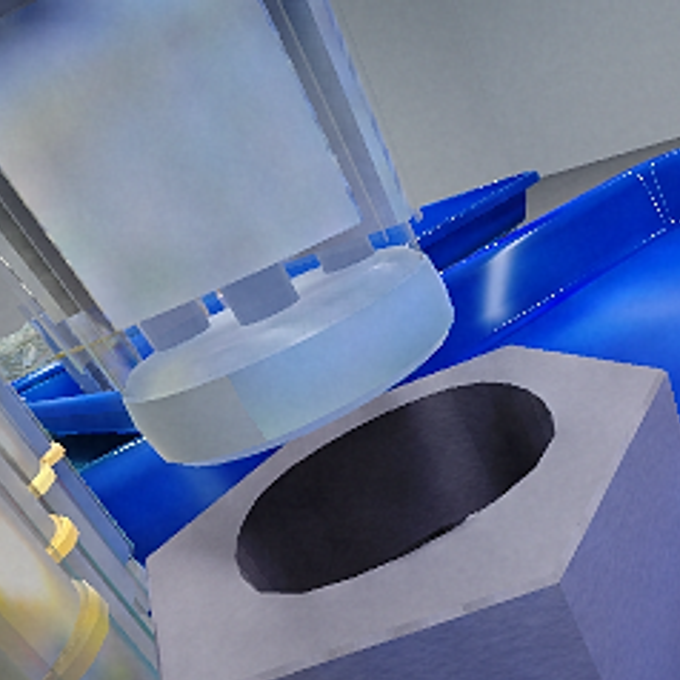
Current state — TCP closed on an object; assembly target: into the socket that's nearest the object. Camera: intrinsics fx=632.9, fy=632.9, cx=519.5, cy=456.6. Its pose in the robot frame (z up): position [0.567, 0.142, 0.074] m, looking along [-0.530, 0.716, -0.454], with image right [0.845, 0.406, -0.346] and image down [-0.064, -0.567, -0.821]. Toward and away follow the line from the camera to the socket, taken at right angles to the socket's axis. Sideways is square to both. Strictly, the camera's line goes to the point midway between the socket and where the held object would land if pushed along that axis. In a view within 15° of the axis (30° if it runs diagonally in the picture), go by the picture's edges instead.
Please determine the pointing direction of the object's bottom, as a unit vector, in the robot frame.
[0.00, 0.01, -1.00]

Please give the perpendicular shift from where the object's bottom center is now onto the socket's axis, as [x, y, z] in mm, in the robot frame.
[2.9, 1.5, 0.0]

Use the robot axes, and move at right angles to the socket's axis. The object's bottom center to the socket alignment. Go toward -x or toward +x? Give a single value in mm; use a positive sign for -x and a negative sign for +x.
-2.9

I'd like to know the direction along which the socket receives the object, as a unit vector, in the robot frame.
[0.00, 0.00, -1.00]

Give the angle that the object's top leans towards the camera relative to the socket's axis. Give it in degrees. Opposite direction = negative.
0

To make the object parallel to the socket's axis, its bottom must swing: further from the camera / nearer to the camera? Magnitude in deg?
0 degrees

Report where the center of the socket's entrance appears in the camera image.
(392, 467)

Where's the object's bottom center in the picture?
(316, 381)

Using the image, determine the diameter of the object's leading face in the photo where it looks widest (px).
324 px

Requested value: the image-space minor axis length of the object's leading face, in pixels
77 px

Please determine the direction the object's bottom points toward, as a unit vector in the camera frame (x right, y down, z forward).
[0.35, 0.82, 0.46]

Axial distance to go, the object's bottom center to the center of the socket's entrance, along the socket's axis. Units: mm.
13.7 mm

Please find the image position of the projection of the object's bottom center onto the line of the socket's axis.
(340, 372)

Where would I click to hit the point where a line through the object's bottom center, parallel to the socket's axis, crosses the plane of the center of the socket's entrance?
(369, 475)
